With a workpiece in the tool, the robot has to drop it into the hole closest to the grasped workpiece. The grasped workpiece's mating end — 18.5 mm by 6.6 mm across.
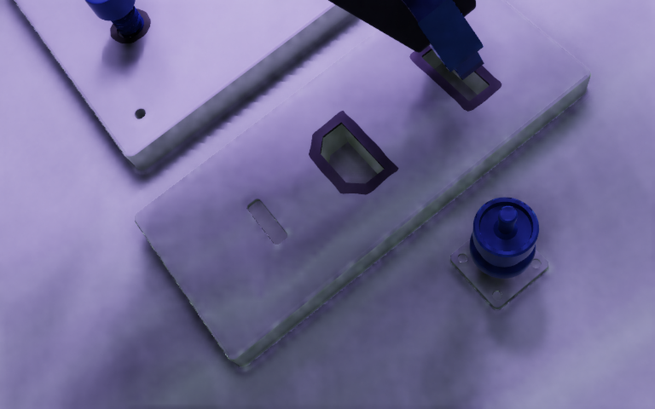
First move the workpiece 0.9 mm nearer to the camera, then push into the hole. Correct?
Not yet. Tilt the workpiece's upper end 15 deg to the right and 8 deg further from the camera, pivoting on its bottom. Turn it 9 deg anticlockwise, as seen from its upper end. Then make that move, and guide it straight in.

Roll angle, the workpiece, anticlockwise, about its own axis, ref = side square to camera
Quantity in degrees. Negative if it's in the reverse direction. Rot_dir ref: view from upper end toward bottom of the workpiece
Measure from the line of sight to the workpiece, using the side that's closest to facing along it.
6
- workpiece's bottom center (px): x=453, y=46
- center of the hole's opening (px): x=454, y=70
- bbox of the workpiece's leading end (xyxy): [423, 14, 484, 80]
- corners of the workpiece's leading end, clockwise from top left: x=423, y=31, x=444, y=14, x=484, y=63, x=462, y=80
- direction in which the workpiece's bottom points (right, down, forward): [0.43, 0.23, 0.87]
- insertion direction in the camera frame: [0.18, 0.37, 0.91]
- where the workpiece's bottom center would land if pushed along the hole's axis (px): x=453, y=67
